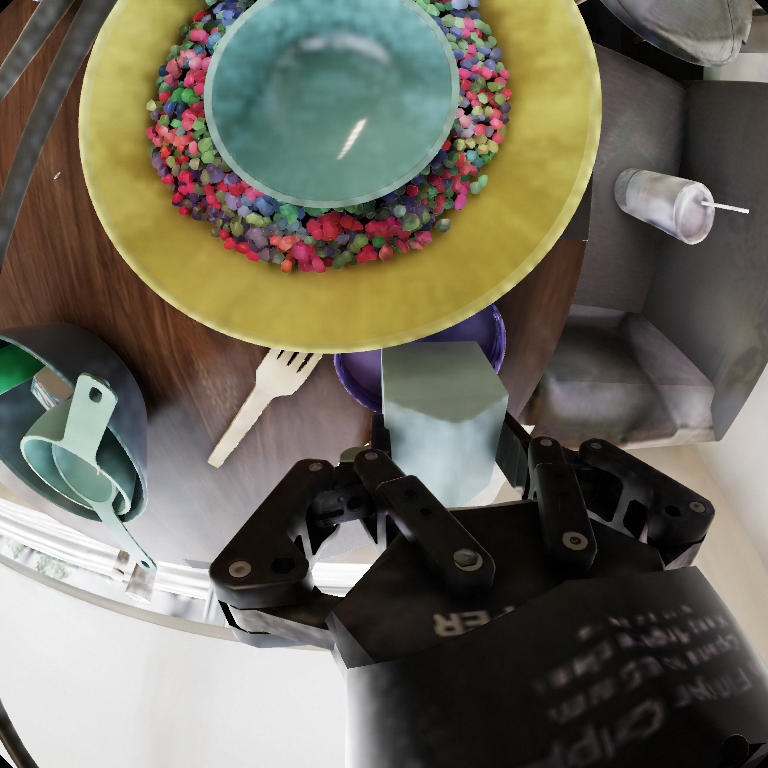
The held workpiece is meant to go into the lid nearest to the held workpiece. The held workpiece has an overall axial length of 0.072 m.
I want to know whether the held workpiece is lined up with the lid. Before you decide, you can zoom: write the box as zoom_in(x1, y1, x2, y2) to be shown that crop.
zoom_in(240, 220, 630, 610)
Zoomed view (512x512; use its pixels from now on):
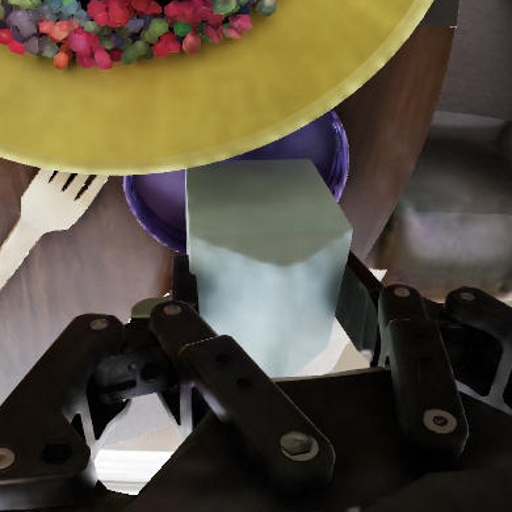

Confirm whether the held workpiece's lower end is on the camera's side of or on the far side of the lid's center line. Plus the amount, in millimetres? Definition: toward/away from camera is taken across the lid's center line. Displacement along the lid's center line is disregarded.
Far side, 16.6 mm

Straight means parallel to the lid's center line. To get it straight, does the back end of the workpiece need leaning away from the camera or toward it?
Away from the camera

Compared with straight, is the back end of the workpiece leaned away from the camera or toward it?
Toward the camera

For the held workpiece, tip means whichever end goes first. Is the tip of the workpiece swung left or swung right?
It's swung left.

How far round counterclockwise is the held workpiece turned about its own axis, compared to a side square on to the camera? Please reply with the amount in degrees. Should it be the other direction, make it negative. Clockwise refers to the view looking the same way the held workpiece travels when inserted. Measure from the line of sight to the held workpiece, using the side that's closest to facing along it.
-16.2

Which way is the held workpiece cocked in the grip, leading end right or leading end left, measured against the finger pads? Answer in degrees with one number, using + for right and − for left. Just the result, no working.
0.6

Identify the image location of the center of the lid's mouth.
(238, 177)

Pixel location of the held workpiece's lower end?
(246, 215)

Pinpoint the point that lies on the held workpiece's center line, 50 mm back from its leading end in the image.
(266, 289)

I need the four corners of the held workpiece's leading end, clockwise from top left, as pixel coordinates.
(184, 160), (310, 158), (298, 262), (186, 267)

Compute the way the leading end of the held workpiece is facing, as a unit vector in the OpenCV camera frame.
[-0.04, -0.49, 0.87]

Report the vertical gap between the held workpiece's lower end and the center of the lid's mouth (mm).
4.5 mm

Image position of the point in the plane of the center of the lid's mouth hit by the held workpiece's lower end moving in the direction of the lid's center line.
(245, 209)
